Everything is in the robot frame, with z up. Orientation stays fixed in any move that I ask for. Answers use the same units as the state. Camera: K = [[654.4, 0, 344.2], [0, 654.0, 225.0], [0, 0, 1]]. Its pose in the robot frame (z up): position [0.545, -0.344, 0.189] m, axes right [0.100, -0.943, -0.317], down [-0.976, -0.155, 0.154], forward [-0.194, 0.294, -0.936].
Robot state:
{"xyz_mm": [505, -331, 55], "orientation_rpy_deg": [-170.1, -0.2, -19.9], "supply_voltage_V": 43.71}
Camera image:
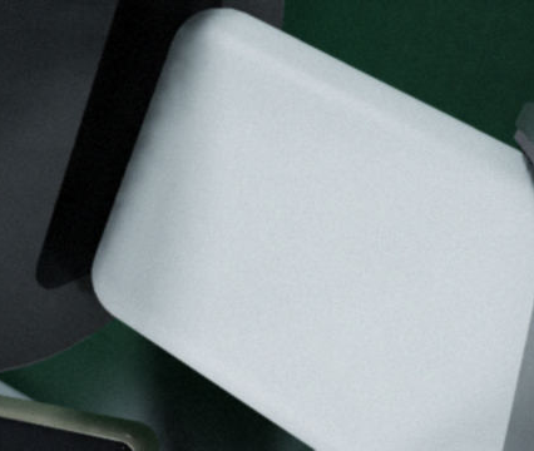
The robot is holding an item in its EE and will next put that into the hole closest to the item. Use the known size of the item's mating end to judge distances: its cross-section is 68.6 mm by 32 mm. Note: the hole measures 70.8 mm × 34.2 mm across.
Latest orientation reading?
[-170.1, -0.2, -19.9]
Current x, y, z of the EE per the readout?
[505, -331, 55]
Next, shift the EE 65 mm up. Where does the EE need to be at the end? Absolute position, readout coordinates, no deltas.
[505, -331, 120]
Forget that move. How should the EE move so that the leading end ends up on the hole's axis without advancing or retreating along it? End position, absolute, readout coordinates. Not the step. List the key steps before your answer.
Now at [505, -331, 55]
Move by [3, -1, 7]
x: 505 + 3 = 508
y: -331 - 1 = -332
z: 55 + 7 = 62
Answer: [508, -332, 62]
